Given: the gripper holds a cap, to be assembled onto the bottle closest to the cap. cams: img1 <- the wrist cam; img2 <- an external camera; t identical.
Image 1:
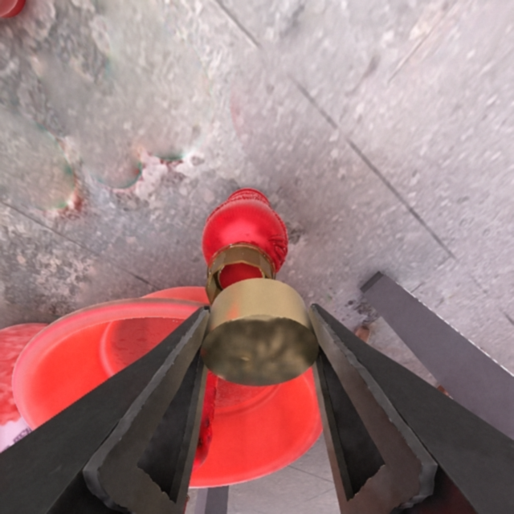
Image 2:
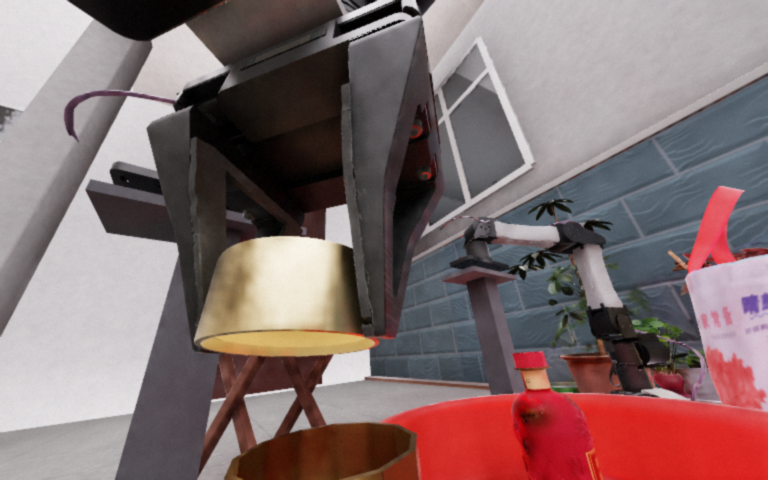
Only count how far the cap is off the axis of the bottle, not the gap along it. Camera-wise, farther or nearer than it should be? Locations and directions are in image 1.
Nearer

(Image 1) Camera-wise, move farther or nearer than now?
Farther

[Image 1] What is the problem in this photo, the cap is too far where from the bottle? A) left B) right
B

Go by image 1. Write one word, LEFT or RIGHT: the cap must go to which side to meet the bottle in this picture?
LEFT

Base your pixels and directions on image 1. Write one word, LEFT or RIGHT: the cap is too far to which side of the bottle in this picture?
RIGHT

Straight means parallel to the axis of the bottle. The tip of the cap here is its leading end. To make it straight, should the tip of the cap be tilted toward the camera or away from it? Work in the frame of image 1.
The tip should be tilted 6° away from the camera.

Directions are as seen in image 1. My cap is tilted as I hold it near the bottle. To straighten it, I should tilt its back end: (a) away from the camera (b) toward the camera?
b
